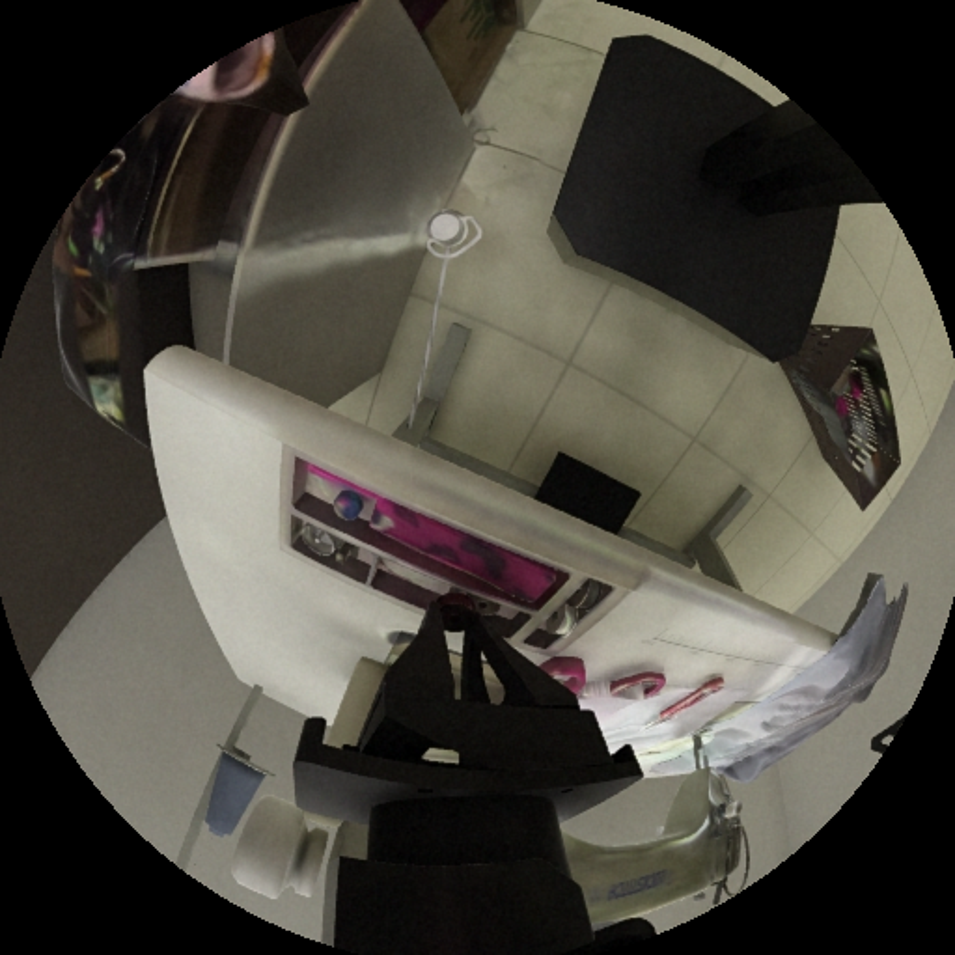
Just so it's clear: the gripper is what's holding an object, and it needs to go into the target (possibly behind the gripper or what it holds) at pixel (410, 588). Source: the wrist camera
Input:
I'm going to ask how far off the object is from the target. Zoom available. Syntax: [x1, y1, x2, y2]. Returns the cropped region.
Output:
[320, 460, 660, 800]
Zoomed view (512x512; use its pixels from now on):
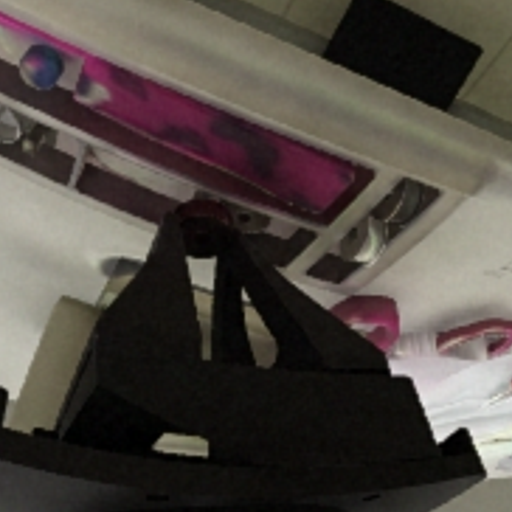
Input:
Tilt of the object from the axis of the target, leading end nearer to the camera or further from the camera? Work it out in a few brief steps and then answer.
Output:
Leading end at [201, 220]
10 mm back along its center line: [201, 242]
If it were straight, that would be at [196, 244]
The difference has a component of 3.0 px nearer to the camera
At about 1.68 px/mm, that's 3.0 / 1.68 = 1.8 mm
Its tail end leans asin(1.8 / 10) = 10° that way, so its leading end points further from the camera
=> Further
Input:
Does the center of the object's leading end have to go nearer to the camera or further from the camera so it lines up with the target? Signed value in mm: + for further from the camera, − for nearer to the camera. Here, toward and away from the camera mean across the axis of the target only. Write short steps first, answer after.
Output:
Leading end at [201, 220], target at [135, 192]
Gap along the axis ≈ 9.7 mm
Pushed straight in, it lands at [206, 198]
Its miss has a component of 14.2 px nearer to the camera
Scale that way ≈ 1.7 px/mm
Offset = 14.2 / 1.7 = 8.4 mm
=> 8.4
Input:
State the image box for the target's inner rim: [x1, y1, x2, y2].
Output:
[72, 143, 207, 233]
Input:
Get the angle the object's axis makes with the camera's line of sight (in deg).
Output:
45 deg
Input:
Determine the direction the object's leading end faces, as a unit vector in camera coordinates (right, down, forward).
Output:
[-0.05, -0.40, 0.92]
